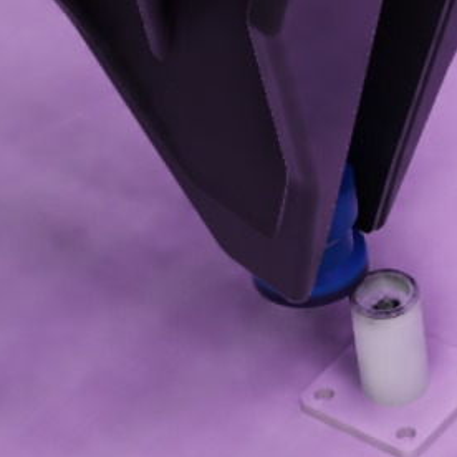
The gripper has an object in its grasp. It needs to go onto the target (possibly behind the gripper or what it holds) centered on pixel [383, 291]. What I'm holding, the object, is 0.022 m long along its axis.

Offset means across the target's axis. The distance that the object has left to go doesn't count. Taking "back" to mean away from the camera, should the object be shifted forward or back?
forward
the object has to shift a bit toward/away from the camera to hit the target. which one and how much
toward, 2.8 mm
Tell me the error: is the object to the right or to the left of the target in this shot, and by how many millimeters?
To the left, 8.3 millimeters
